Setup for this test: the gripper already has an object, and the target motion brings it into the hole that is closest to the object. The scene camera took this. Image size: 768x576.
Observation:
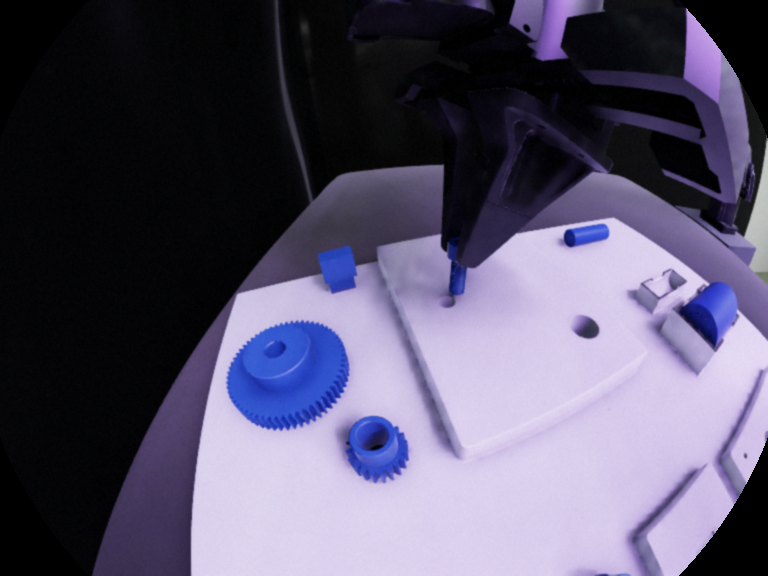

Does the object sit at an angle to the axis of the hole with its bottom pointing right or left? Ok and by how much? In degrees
2° left
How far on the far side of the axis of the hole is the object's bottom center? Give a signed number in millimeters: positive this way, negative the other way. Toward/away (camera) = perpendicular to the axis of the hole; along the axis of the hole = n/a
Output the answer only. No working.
+5.9
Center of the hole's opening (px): [446, 301]
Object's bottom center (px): [456, 291]
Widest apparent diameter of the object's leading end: 16 px
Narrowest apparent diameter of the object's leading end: 9 px
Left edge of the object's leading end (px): [448, 290]
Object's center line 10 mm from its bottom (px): [458, 274]
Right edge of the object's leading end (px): [464, 291]
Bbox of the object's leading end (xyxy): [448, 286, 464, 295]
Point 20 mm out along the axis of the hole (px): [447, 269]
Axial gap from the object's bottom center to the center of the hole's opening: 2.6 mm
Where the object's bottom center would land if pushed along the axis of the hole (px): [456, 295]
